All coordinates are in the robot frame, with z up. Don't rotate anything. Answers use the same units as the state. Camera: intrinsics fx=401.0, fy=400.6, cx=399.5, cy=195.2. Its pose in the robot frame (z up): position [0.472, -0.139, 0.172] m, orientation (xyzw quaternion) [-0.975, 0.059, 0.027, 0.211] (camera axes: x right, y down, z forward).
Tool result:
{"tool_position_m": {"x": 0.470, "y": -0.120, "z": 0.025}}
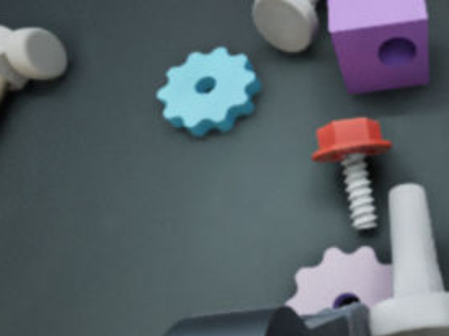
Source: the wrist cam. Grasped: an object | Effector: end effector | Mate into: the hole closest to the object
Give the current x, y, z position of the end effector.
{"x": 0.470, "y": -0.120, "z": 0.025}
